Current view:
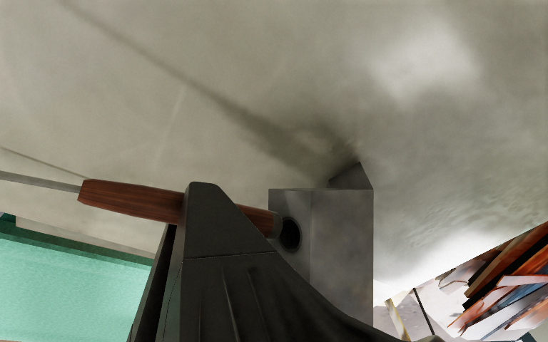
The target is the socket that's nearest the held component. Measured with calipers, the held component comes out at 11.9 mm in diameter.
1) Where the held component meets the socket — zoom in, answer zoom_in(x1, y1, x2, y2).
zoom_in(230, 170, 330, 270)
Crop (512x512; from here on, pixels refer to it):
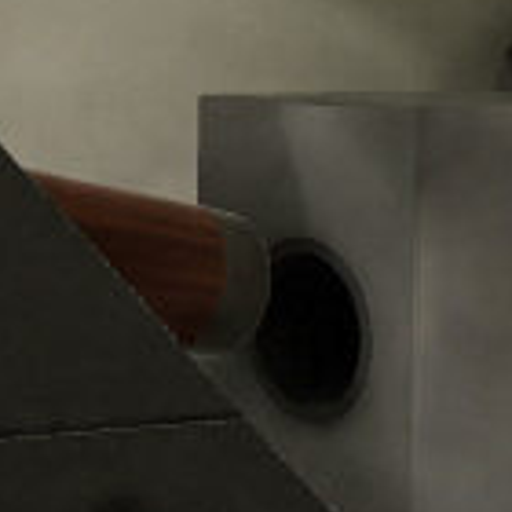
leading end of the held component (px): [236, 288]
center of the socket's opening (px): [304, 329]
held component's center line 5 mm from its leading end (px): [188, 279]
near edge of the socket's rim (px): [359, 322]
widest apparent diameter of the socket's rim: 158 px
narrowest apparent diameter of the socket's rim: 104 px
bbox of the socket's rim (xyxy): [253, 251, 360, 409]
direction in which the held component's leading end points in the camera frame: [0.78, 0.26, 0.56]
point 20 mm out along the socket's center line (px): [108, 362]
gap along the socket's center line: 4 mm
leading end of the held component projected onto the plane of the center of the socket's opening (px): [273, 283]
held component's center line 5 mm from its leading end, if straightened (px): [189, 294]
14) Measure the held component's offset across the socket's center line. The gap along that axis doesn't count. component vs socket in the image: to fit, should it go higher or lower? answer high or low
low
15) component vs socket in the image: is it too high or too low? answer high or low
high
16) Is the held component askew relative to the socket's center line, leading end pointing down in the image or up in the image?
down
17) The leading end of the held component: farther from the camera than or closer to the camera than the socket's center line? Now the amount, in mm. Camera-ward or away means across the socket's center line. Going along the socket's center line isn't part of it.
farther, 3 mm
